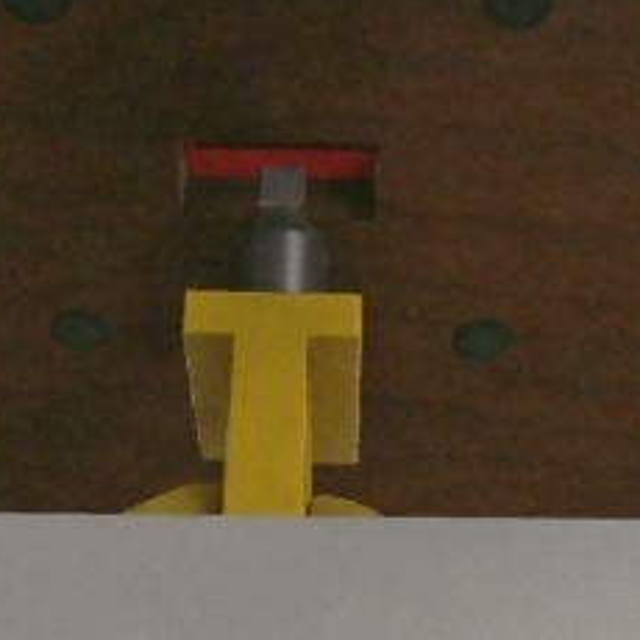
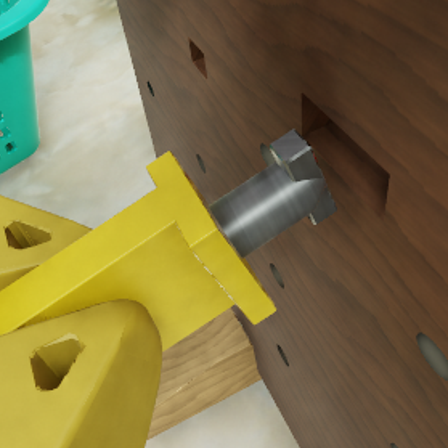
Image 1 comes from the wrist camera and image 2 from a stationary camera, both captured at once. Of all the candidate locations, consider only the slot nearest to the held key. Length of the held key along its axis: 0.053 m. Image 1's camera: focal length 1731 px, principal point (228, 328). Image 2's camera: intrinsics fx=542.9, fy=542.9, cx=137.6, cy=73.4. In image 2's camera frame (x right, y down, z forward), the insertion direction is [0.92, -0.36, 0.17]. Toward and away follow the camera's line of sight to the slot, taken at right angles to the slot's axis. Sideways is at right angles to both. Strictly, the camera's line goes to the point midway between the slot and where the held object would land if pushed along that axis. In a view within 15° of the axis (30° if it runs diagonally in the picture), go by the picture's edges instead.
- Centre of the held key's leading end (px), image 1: (284, 215)
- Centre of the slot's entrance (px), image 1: (277, 180)
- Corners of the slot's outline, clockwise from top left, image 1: (175, 141), (378, 144), (375, 218), (180, 215)
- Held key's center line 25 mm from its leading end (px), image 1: (271, 470)
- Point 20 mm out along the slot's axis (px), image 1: (266, 338)
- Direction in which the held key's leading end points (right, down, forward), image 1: [0.06, -0.87, 0.48]
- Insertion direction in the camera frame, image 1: [0.06, -0.71, 0.70]
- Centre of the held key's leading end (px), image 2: (317, 170)
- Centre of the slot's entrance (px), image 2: (340, 152)
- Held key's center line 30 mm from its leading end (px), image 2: (131, 294)
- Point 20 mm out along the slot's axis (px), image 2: (209, 212)
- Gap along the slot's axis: 4 mm
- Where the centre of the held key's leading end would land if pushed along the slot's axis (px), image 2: (344, 158)
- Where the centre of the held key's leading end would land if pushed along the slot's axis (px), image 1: (285, 184)

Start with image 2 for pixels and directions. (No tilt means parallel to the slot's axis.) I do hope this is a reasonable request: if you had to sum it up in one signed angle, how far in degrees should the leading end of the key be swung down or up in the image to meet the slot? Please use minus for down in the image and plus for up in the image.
-9°

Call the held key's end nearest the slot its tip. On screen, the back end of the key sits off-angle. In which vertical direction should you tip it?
Up

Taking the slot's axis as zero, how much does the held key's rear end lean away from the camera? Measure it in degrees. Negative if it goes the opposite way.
13
